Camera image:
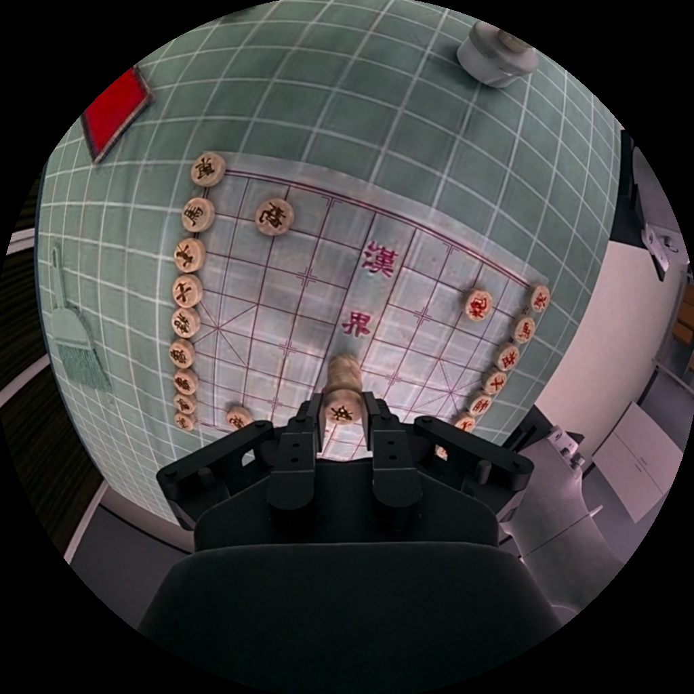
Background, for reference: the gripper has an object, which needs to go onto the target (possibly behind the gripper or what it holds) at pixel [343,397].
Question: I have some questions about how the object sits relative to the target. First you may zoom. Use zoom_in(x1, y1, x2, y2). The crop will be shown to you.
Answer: zoom_in(280, 360, 380, 460)
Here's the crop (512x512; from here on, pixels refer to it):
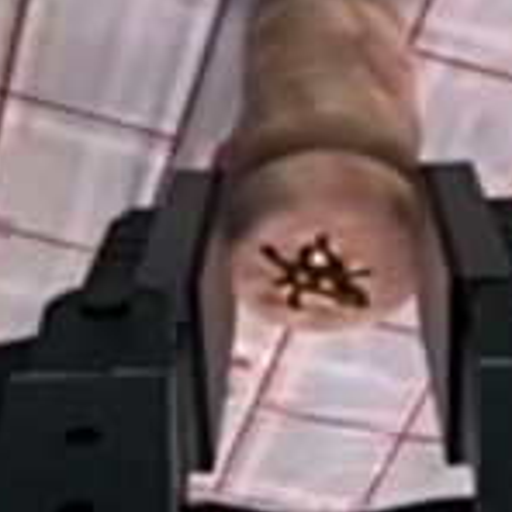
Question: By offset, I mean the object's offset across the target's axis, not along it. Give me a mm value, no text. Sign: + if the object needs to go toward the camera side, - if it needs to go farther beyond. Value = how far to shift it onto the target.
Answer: 2.2
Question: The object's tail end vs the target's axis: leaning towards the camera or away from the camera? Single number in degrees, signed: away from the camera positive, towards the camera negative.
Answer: 8
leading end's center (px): (323, 216)
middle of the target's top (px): (323, 192)
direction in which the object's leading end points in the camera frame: [-0.03, -0.55, 0.83]
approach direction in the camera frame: [-0.03, -0.43, 0.90]
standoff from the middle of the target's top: 0.21 cm
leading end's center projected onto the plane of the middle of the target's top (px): (323, 205)
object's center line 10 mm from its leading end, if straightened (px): (325, 267)
